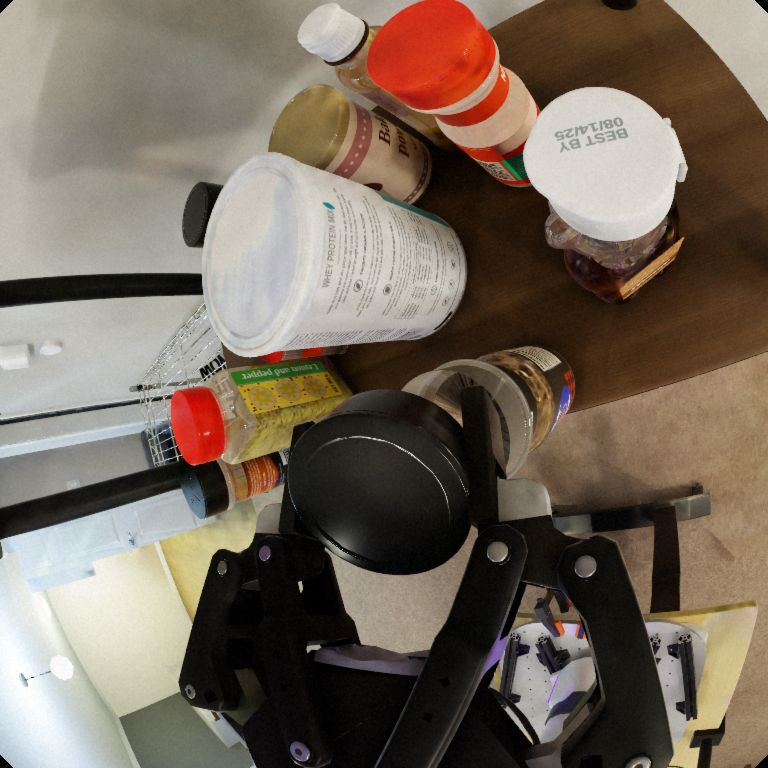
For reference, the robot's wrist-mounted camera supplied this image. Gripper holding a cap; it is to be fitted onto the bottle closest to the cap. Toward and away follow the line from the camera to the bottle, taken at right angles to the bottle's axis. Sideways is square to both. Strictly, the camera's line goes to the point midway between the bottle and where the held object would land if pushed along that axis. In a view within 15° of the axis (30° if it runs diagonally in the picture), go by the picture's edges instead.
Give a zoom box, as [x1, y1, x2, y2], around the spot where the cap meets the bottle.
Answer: [250, 260, 630, 640]
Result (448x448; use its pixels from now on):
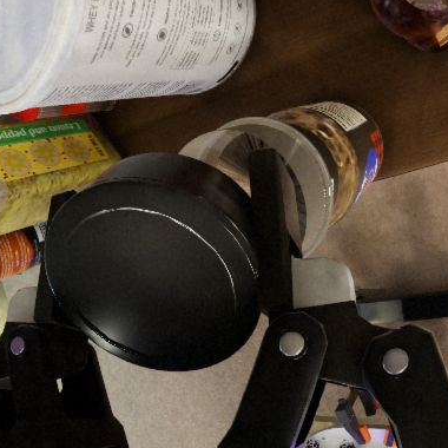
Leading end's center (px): (169, 248)
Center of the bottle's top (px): (254, 196)
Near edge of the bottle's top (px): (320, 158)
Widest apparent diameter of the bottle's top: 157 px
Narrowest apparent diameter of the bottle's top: 137 px
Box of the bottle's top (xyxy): [189, 117, 330, 271]
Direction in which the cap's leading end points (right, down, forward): [0.32, -0.29, 0.90]
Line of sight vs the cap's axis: 36 degrees
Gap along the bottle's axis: 41.6 mm
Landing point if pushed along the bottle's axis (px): (243, 207)
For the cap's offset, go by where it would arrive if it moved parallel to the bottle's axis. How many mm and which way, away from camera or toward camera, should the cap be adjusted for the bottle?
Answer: 5.6 mm toward the camera.
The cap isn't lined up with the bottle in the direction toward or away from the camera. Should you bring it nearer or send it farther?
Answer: Nearer
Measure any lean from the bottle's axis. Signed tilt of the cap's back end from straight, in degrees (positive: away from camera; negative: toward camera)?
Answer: -11°
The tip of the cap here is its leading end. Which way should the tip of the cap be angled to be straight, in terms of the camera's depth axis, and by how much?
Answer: Toward the camera, 11°
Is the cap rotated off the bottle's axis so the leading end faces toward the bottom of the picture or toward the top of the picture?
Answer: Up
